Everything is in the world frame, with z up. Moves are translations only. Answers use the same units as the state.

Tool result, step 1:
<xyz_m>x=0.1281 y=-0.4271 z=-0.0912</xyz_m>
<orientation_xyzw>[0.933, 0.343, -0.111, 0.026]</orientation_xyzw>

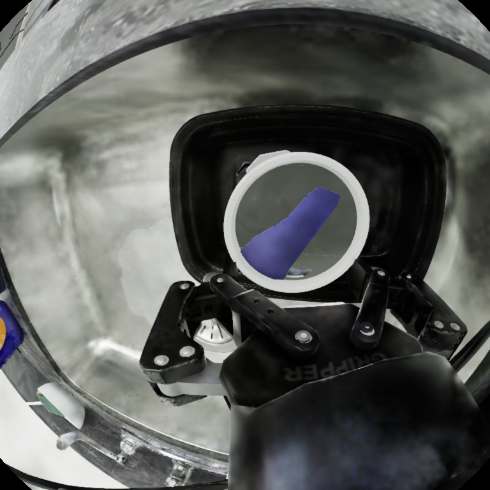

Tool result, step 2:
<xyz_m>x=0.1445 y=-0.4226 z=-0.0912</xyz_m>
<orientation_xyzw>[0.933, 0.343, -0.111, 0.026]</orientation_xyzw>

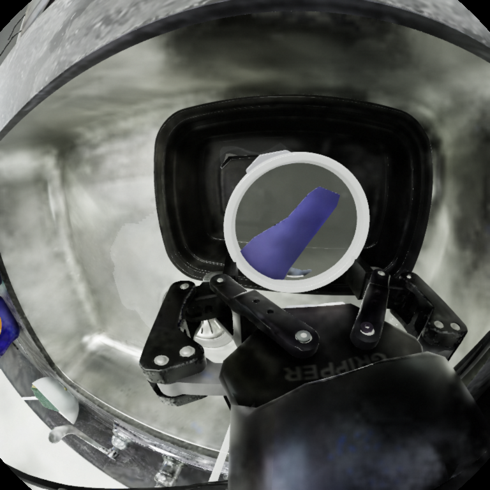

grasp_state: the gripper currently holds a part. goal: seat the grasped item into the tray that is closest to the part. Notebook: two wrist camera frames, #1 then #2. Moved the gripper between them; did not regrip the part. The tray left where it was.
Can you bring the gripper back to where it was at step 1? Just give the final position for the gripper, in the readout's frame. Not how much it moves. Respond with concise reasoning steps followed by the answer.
Now at x=0.1445 y=-0.4226 z=-0.0912
Move by x=-0.0164 y=-0.0045 z=0.0000
x: 0.1445 - 0.0164 = 0.1281
y: -0.4226 - 0.0045 = -0.4271
z: -0.0912 + 0.0000 = -0.0912
Final answer: x=0.1281 y=-0.4271 z=-0.0912
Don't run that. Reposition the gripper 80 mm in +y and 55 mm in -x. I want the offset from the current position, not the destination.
x=-0.0550 y=0.0800 z=0.0000
